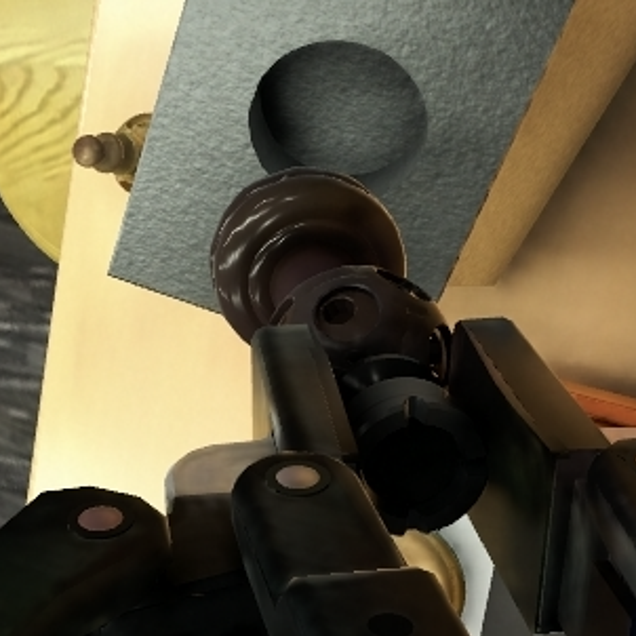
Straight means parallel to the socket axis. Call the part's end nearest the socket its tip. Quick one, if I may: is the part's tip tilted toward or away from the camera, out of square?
Away

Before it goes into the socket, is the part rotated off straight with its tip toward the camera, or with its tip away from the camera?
It's rotated with its tip away from the camera.

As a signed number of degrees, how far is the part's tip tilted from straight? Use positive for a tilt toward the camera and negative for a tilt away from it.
-13.7°

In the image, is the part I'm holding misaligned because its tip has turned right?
No

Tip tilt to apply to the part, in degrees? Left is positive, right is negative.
-13.8°

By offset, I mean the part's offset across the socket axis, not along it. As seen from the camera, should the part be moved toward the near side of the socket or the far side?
near
